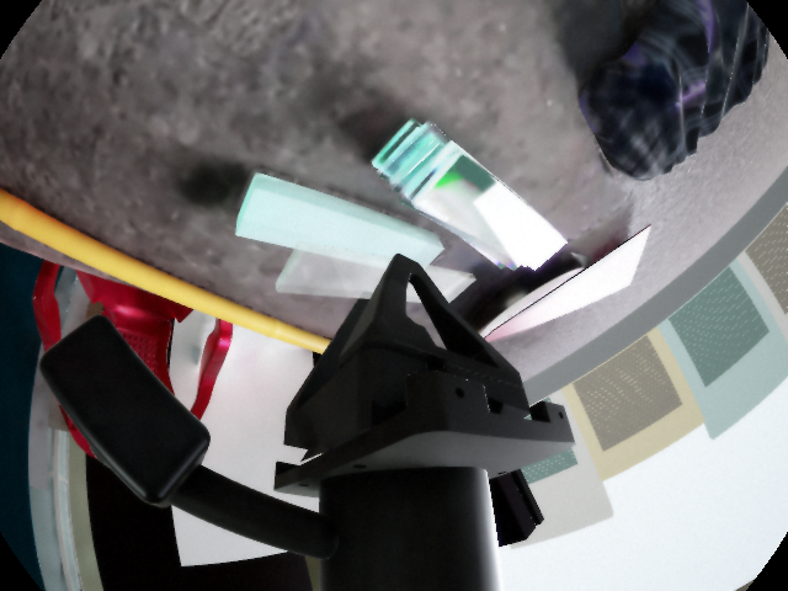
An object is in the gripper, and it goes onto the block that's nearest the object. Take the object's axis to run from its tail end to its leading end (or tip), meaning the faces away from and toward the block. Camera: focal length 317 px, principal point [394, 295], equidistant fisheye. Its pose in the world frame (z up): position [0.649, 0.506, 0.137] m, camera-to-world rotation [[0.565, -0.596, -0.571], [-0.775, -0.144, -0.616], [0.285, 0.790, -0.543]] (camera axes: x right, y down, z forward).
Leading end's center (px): [391, 277]
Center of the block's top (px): [351, 241]
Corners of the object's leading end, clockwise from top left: [298, 240], [473, 273], [444, 298], [274, 283]
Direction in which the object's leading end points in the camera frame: [-0.36, -0.81, 0.47]
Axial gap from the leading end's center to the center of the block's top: 24.2 mm
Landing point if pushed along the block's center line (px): [379, 245]
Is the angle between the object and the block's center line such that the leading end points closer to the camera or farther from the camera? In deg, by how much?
Closer, 5 degrees
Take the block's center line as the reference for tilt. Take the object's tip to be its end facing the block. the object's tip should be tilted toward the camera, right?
no
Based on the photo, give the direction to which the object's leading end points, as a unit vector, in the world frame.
[0.01, 0.10, -0.99]
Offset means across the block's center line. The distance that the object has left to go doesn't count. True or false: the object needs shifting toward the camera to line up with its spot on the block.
True
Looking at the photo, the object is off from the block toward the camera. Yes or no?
No
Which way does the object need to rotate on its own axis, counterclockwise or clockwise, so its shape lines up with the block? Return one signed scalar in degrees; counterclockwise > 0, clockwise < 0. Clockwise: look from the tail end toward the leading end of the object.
0
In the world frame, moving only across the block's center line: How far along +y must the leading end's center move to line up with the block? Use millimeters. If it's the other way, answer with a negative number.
+17.2
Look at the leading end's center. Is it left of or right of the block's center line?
Right
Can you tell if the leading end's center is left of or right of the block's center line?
Right
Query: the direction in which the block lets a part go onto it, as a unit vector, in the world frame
[0.00, 0.00, -1.00]
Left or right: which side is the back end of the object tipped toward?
Right
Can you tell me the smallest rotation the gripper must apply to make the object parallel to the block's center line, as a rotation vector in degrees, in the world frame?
[-6, 1, 0]
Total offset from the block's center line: 17.4 mm
